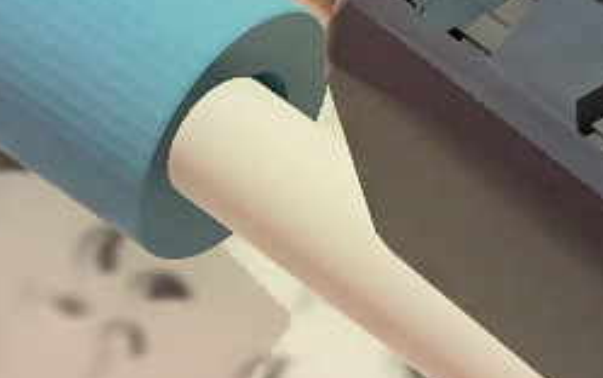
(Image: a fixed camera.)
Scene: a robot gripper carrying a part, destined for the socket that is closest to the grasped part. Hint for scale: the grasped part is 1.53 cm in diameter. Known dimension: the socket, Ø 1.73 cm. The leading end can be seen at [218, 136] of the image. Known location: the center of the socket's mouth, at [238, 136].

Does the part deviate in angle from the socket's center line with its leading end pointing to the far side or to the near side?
Far side

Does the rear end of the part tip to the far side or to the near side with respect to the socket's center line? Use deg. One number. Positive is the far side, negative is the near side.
-6

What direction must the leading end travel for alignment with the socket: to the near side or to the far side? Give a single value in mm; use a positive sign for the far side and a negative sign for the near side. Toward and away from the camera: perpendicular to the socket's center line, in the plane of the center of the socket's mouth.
9.1

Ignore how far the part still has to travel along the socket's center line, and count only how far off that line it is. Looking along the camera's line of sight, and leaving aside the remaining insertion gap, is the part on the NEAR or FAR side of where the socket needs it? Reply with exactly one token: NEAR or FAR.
NEAR

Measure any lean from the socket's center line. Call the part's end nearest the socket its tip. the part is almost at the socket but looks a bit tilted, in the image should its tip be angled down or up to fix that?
its tip should be angled down.

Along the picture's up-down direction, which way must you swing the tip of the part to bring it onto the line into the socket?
Downward

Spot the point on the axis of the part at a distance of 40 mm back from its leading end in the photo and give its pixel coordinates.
[468, 319]

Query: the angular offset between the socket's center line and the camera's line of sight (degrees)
63°

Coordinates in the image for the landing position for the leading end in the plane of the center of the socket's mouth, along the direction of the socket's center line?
[202, 125]

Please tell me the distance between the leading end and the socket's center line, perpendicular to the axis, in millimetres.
9.1 mm
